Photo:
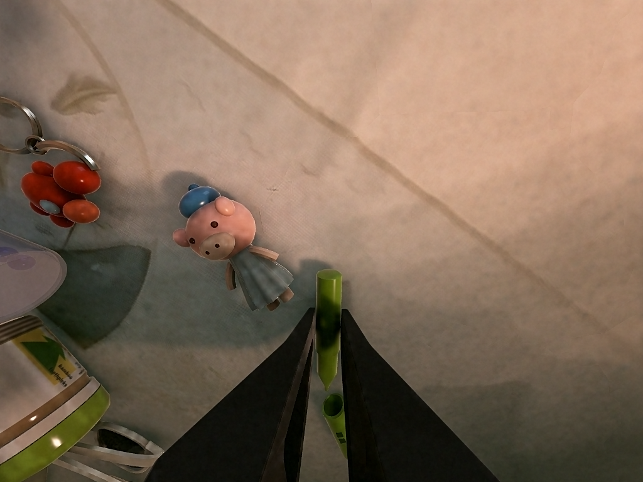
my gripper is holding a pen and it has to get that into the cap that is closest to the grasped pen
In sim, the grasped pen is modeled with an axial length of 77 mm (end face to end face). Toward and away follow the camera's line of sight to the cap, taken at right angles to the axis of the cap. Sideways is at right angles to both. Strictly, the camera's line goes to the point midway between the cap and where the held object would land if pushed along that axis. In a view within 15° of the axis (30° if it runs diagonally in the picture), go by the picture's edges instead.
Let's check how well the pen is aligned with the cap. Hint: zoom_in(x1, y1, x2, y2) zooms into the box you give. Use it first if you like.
zoom_in(260, 340, 360, 440)
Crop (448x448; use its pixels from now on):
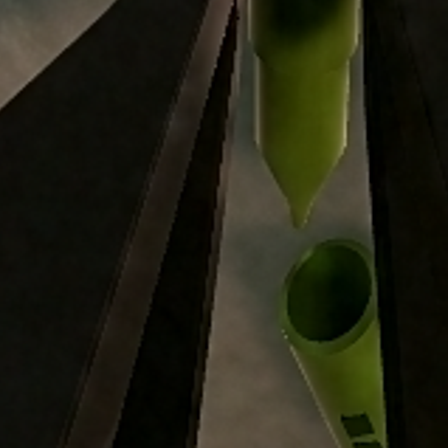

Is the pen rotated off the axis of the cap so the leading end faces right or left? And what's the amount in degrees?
20° left

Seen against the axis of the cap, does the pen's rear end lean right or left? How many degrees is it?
20° right

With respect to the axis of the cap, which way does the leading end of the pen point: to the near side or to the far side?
Far side
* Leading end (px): (298, 223)
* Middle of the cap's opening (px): (328, 291)
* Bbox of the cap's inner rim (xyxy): [287, 245, 371, 342]
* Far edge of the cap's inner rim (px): (311, 254)
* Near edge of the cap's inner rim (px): (347, 332)
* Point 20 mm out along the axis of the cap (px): (277, 181)
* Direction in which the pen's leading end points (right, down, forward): [-0.01, 0.97, 0.24]
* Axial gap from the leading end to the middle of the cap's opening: 12.5 mm
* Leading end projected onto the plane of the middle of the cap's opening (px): (330, 292)
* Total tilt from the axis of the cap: 22°
